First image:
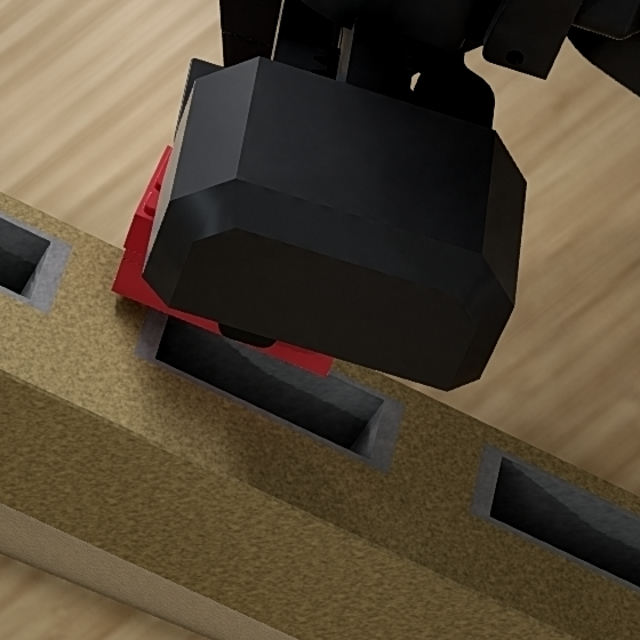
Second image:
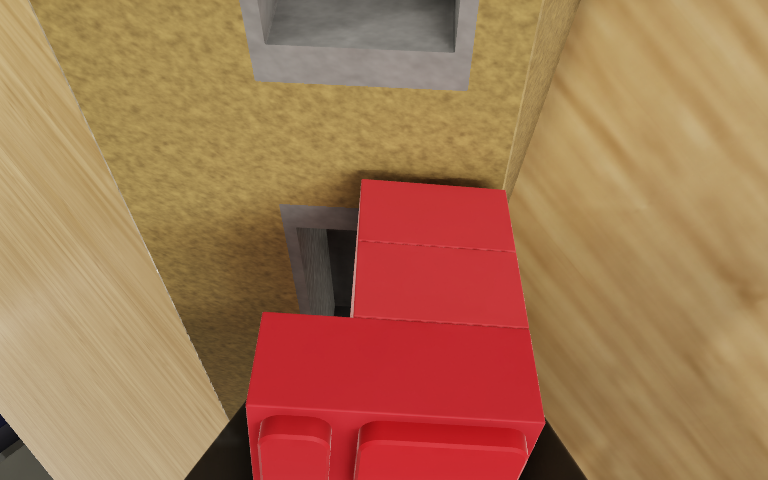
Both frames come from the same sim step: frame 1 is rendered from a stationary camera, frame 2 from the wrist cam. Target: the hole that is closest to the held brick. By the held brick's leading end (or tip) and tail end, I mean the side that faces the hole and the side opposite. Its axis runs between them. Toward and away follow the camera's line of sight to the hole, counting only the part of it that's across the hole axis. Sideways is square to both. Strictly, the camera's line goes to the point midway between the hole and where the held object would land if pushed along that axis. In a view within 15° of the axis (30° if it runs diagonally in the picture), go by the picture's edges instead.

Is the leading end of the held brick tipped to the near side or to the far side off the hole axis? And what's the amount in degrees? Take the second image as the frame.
Far side, 9.0°
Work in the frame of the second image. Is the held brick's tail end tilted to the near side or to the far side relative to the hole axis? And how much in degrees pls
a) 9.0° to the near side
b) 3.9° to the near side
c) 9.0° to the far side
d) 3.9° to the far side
a
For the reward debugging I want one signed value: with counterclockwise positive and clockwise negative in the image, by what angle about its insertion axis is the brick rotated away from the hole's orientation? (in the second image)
-4.6°
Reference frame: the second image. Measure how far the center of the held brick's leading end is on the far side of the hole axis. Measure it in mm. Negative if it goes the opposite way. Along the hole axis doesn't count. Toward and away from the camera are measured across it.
-14.7
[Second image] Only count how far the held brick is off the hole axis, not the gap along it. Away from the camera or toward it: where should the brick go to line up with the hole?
Away from it
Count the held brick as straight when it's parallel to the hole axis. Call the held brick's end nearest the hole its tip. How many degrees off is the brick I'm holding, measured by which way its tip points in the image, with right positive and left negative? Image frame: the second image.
-2.8°
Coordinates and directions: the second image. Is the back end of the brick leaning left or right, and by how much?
Right, 2.8°
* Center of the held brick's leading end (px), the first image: (228, 311)
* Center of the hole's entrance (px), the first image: (271, 379)
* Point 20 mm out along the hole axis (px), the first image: (311, 322)
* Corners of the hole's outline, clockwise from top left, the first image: (173, 299), (384, 400), (369, 459), (154, 358)
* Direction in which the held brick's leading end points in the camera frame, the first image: [-0.29, 0.67, 0.69]
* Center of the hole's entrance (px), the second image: (369, 327)
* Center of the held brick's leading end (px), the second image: (409, 321)
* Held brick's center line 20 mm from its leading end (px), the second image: (411, 460)
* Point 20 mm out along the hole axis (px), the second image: (357, 453)
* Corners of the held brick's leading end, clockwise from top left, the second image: (361, 178), (505, 189), (442, 418), (342, 412)
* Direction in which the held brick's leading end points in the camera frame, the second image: [0.01, -0.70, 0.71]
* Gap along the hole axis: 6.7 mm
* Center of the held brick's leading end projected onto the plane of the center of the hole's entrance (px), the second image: (411, 279)
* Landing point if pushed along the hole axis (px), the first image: (215, 330)
